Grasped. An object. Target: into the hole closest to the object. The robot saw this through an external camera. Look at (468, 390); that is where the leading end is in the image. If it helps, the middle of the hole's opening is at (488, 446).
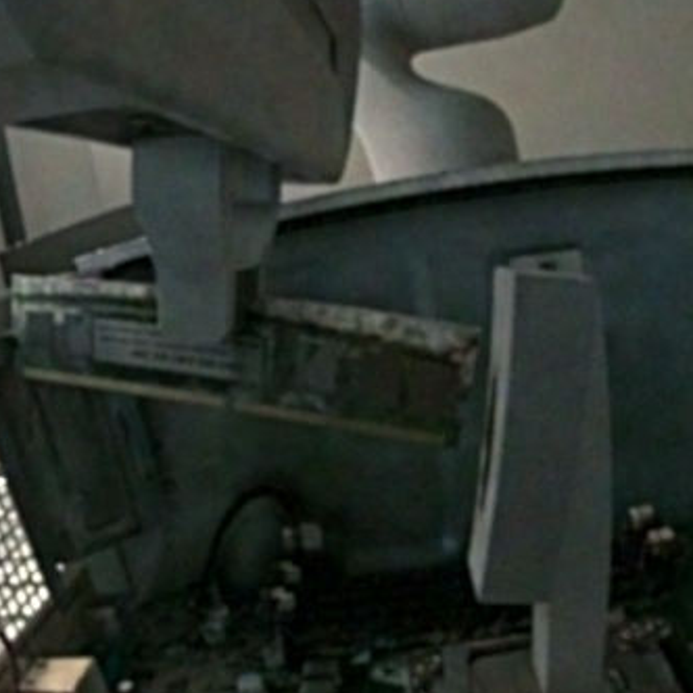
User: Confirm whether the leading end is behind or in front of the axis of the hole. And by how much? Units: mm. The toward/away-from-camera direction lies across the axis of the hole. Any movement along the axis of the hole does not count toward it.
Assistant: Can't tell exactly from this view: somewhere between 0 mm and 10 mm behind. A closer look or another angle would help.
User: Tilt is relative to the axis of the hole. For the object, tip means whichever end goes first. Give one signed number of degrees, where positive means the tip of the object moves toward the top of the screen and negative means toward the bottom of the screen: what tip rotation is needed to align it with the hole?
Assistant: 8
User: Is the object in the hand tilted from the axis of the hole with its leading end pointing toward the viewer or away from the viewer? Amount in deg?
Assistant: Toward, 4 degrees
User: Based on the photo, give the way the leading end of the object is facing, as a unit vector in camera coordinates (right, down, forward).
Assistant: [0.95, 0.18, -0.24]
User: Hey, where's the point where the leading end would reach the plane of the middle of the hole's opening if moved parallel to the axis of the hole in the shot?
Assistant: (485, 391)
